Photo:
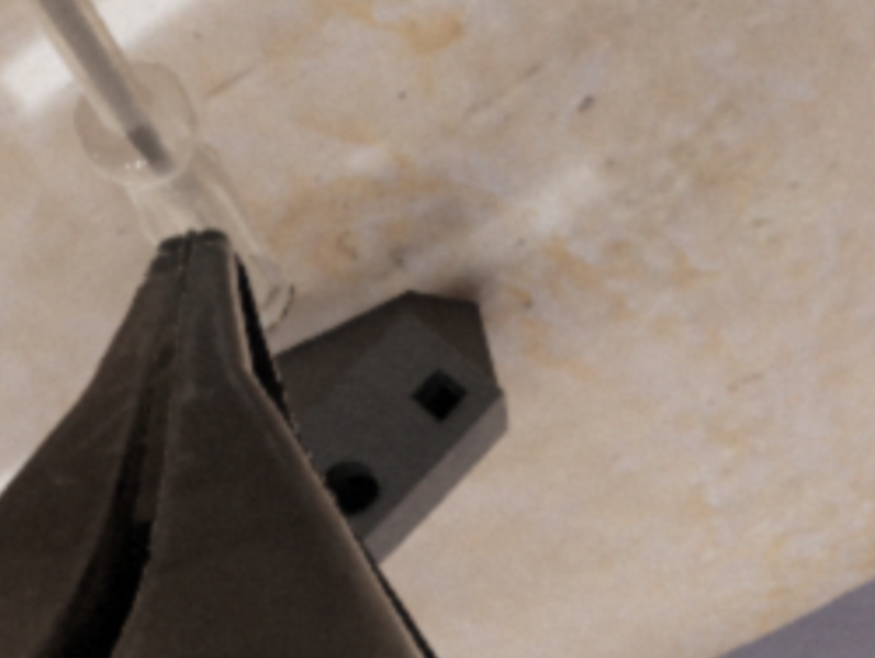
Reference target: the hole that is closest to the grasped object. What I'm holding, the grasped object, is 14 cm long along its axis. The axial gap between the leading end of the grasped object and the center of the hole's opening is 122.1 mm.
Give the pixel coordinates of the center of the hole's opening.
(350, 487)

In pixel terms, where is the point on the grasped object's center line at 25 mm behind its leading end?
(223, 255)

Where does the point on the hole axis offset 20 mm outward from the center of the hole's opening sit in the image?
(337, 471)

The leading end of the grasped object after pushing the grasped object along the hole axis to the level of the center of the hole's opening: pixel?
(360, 464)

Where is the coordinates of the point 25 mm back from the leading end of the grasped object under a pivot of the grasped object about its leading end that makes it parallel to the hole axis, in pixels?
(216, 242)

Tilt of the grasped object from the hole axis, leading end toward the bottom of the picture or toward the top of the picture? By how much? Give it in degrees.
5° up

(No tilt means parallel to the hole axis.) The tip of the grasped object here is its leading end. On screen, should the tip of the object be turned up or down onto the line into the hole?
down

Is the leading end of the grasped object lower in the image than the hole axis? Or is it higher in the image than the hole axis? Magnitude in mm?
6.3 mm higher

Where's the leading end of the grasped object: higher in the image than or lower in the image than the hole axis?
Higher

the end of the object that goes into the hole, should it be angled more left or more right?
right

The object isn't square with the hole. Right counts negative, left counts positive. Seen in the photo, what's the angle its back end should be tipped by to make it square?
2°

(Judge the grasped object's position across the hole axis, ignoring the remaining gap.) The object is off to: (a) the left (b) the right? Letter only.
b

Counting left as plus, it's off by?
-3.0 mm
